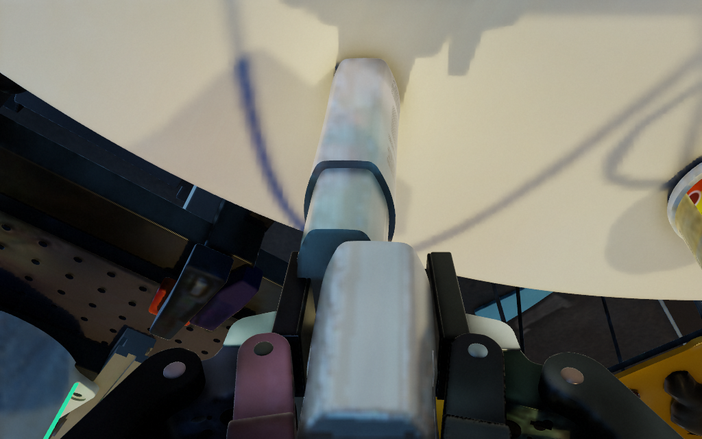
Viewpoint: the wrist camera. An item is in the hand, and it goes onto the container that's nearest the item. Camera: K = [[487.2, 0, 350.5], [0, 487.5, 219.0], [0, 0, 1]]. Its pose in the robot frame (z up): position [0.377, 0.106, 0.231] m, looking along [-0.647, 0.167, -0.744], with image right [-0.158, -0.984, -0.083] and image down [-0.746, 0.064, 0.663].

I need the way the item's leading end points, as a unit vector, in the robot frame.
[-0.03, 0.01, -1.00]
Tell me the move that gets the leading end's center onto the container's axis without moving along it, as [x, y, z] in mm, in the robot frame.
[1.1, 9.8, 0.0]
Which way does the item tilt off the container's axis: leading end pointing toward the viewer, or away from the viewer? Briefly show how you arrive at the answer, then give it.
If it were straight, the item would be seen about 52° from end-on
It's seen about 50° from end-on
Its back end leans 52 - 50 = 2° toward the viewer, so its leading end points away from the viewer
=> away
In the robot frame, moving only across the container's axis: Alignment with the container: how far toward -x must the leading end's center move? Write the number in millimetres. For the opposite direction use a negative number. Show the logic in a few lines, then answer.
Move to the right ≈ -9.8 mm, along [-0.21, -0.98, 0.00]
Move away from the viewer ≈ 0.9 mm, along [-0.98, 0.21, 0.00]
x: -9.8 × -0.21 + 0.9 × -0.98 = 1.2 mm
=> -1.2
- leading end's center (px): (375, 304)
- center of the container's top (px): (341, 281)
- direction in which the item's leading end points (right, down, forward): [0.08, -0.64, 0.77]
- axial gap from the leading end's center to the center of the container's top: 7.5 mm
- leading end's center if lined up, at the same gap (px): (338, 303)
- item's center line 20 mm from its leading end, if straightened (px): (371, 372)
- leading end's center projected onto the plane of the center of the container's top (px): (377, 283)
